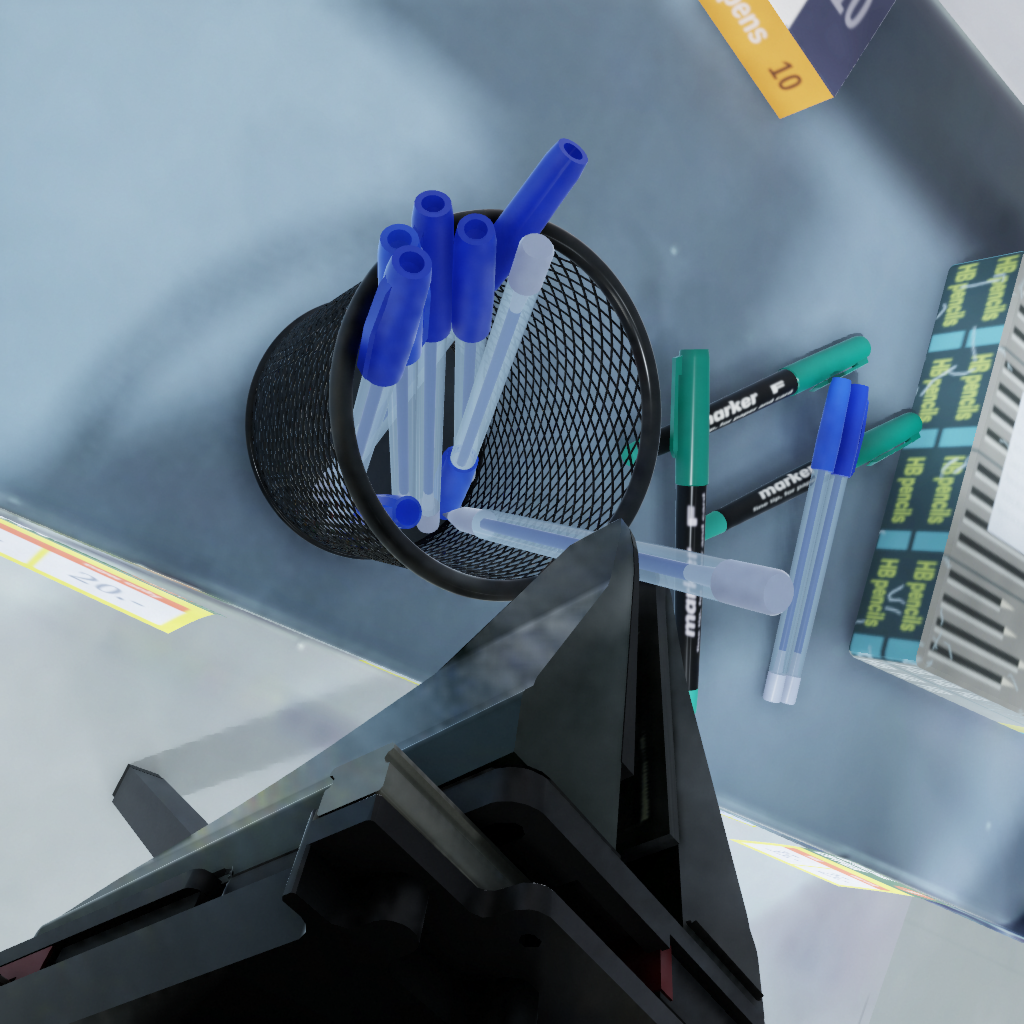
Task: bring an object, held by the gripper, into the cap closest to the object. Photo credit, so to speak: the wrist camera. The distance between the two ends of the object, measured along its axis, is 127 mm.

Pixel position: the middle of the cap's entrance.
[407, 512]

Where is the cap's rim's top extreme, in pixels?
[408, 498]

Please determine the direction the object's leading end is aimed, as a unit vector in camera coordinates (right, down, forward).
[-0.48, -0.10, 0.87]

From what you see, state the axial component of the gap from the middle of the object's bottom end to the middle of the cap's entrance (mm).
15 mm

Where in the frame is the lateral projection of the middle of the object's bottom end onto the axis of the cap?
[432, 513]

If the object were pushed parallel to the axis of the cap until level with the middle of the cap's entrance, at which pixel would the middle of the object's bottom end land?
[417, 512]

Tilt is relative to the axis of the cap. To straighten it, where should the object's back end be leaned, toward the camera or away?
It should be leaned away from the camera.

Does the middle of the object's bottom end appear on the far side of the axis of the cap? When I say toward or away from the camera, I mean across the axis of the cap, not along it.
yes

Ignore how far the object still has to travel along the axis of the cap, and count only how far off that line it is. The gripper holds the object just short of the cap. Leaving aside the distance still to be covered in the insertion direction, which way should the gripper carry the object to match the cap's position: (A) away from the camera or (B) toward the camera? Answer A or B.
B

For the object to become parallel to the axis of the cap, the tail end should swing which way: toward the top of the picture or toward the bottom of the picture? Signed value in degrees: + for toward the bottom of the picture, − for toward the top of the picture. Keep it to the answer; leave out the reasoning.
-4

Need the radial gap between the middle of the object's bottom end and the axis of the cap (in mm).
3 mm
